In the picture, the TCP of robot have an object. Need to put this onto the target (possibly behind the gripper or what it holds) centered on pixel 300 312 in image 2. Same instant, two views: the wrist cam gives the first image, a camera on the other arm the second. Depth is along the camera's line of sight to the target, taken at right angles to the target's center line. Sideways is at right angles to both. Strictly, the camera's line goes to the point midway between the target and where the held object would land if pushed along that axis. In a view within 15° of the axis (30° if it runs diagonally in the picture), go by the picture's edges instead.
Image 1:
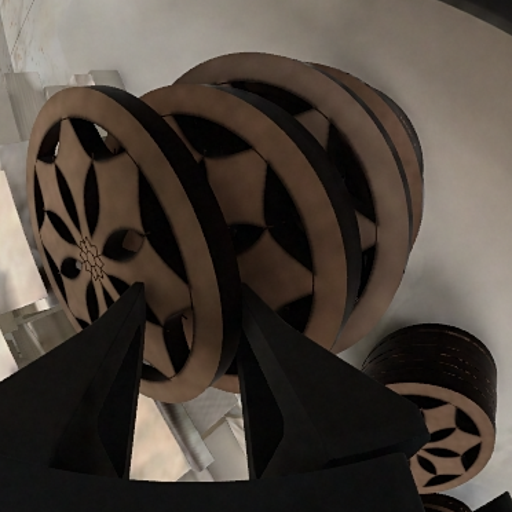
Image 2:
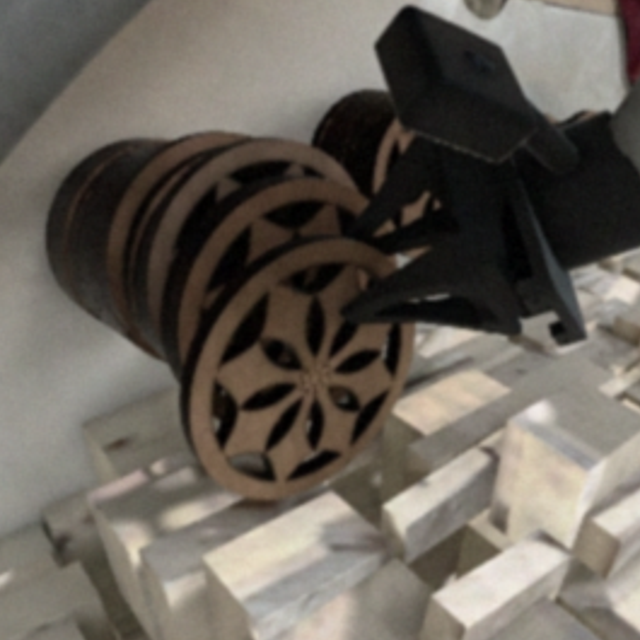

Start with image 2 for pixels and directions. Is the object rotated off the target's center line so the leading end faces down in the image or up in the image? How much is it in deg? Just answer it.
0 degrees
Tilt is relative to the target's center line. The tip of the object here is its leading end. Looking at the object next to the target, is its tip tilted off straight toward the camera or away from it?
Its tip is tilted off toward the camera.
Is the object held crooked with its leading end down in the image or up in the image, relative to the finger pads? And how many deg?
Can't tell exactly from this view: somewhere between 59 degrees up and 28 degrees up. A closer look or another angle would help.
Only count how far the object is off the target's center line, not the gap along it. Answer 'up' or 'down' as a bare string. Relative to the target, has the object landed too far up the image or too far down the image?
down
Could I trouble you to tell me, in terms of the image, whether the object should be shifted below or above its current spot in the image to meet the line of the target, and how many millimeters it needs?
Above, 24.2 mm
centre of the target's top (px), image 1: [183, 256]
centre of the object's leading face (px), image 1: [110, 251]
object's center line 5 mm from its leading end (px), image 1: [100, 255]
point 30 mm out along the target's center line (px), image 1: [125, 283]
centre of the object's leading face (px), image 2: [302, 370]
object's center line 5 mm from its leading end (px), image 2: [309, 374]
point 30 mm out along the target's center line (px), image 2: [338, 332]
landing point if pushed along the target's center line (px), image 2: [280, 355]
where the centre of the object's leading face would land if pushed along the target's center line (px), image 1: [145, 238]
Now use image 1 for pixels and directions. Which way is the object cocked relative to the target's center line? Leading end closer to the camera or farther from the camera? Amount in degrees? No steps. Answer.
1 degree closer
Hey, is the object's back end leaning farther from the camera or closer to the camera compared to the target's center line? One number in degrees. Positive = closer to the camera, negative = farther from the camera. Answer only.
-1
